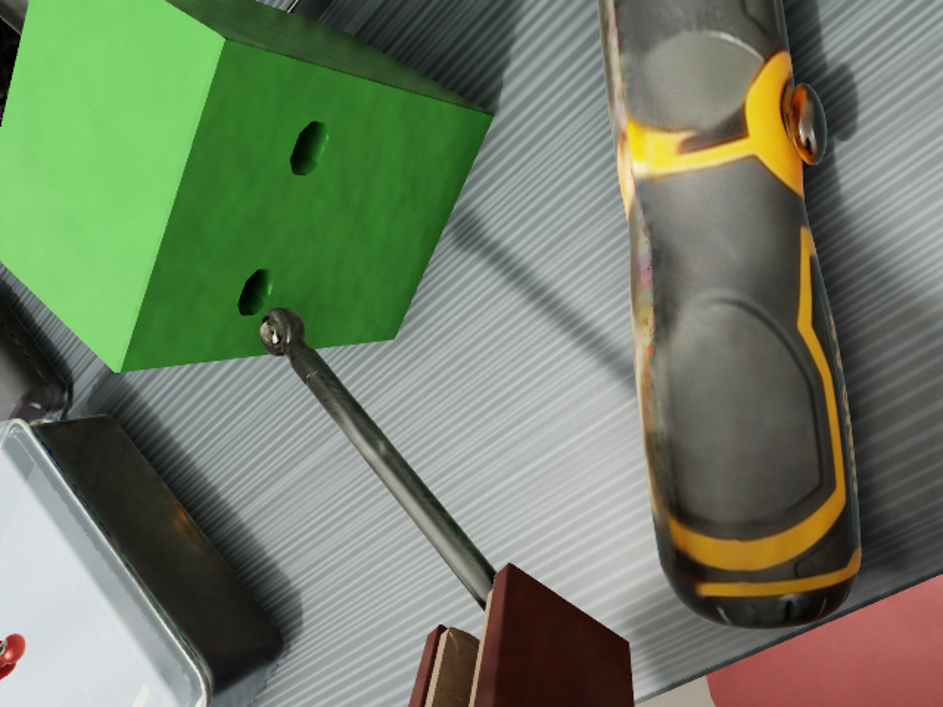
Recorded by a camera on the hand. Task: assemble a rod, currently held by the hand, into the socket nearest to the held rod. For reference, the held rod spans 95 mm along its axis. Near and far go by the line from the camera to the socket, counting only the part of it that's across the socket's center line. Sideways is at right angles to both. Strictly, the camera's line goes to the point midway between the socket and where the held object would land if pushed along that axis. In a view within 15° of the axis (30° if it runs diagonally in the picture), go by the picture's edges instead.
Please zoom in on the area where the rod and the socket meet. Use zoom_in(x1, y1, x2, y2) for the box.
zoom_in(170, 230, 440, 500)
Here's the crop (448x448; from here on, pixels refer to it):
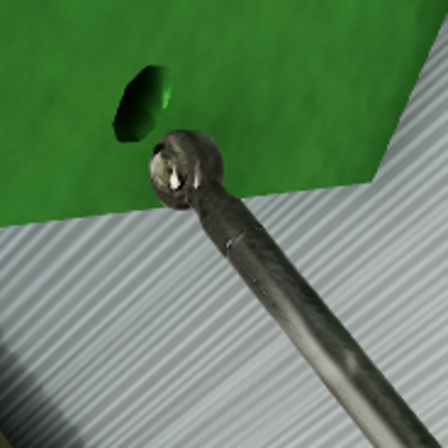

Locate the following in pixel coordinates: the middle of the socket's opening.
x=143, y=104

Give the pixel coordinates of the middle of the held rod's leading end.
x=165, y=143

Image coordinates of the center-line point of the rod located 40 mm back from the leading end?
x=358, y=389

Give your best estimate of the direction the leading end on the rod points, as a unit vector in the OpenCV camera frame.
[-0.62, -0.67, 0.41]

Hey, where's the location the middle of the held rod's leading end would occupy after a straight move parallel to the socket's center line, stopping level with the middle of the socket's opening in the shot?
x=132, y=116

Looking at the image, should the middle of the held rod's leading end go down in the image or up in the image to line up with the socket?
Up

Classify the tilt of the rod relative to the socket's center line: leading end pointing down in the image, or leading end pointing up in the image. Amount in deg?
Up, 10°

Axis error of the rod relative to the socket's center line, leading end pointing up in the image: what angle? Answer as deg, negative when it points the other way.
10
